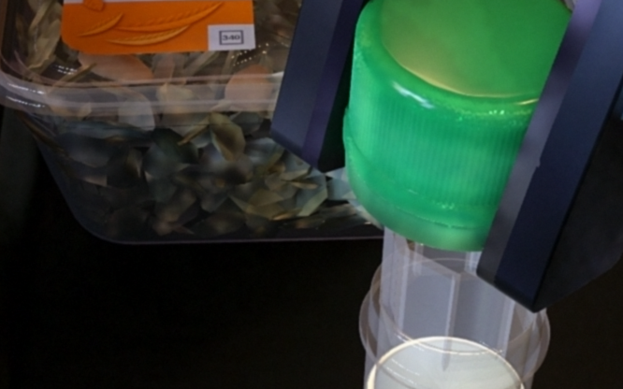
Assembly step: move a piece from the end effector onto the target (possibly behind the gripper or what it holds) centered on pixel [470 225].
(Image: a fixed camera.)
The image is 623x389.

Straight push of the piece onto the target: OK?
No. Tilt the piece's back end 5° away from the viewer, pivoting on its leading end. Move the piece 2 mm to the right and 7 mm away from the viewer. Then slide it straight on.
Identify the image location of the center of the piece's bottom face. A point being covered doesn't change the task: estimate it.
(457, 172)
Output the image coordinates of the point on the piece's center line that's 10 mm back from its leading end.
(467, 105)
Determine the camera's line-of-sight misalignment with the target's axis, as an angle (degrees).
50
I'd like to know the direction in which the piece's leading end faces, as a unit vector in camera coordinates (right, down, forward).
[-0.18, 0.63, 0.76]
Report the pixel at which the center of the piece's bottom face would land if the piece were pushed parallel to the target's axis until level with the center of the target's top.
(446, 262)
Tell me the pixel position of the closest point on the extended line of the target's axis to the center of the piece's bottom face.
(481, 137)
